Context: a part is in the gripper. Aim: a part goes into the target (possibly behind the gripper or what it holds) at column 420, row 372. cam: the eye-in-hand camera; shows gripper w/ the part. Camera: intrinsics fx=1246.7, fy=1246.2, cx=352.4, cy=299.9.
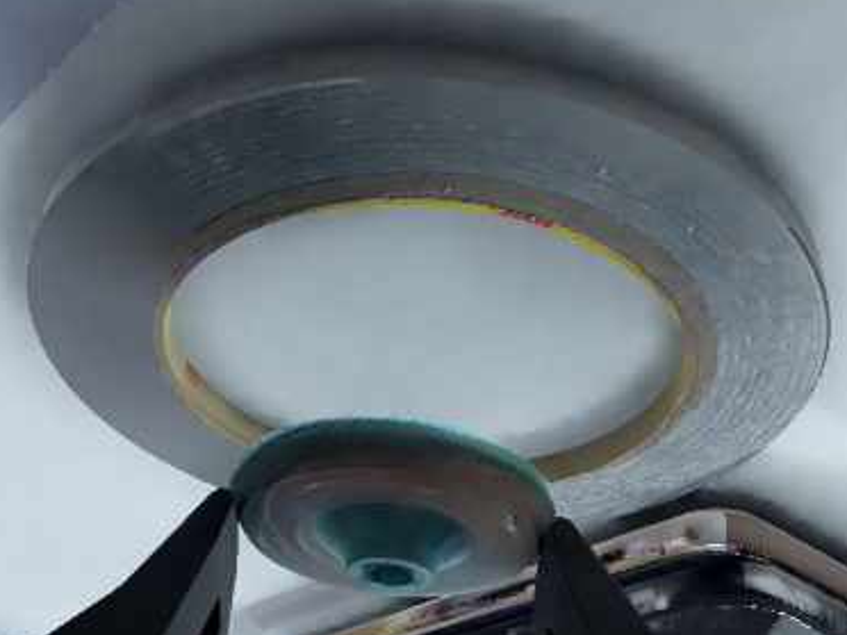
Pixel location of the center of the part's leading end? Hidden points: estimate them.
(393, 483)
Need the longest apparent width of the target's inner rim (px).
527 px
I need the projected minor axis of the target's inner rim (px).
286 px
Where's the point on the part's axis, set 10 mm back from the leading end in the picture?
(387, 551)
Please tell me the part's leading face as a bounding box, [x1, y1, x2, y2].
[243, 404, 545, 547]
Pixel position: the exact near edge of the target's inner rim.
(435, 204)
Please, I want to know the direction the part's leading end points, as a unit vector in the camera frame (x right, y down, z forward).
[0.10, -0.81, 0.58]
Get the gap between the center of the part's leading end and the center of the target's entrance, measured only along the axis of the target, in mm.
24 mm
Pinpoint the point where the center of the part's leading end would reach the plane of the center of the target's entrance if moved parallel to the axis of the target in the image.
(405, 340)
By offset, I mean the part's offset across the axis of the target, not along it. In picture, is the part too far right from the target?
No
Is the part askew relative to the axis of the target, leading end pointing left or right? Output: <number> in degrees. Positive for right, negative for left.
0
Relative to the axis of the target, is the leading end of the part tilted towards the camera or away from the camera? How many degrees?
0°
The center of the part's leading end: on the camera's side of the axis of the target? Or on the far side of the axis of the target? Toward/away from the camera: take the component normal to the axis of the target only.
camera's side
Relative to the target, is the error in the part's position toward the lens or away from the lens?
Toward the lens
